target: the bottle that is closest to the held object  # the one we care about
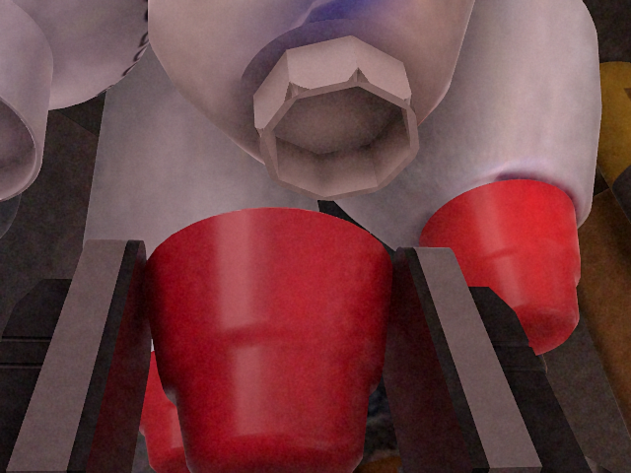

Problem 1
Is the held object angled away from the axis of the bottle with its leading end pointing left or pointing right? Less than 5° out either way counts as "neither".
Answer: neither
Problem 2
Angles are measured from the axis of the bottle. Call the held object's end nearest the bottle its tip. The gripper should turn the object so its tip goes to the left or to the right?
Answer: So the tip goes to the left.
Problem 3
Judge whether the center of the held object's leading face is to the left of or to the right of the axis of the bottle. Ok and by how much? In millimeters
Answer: 13.3 mm left
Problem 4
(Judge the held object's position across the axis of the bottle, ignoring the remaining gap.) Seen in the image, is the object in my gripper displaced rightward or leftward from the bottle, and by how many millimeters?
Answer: Leftward, 13.3 mm
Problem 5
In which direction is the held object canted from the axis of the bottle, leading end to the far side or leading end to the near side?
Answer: near side
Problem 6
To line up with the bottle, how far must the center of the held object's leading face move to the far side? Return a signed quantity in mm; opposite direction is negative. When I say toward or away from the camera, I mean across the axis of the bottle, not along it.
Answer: 2.8
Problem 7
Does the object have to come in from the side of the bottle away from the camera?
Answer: No
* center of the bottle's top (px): (340, 146)
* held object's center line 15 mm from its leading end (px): (272, 376)
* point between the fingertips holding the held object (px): (271, 324)
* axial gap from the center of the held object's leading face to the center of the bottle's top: 28.1 mm
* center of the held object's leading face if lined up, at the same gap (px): (362, 279)
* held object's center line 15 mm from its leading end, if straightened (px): (275, 373)
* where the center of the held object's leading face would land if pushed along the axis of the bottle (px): (261, 143)
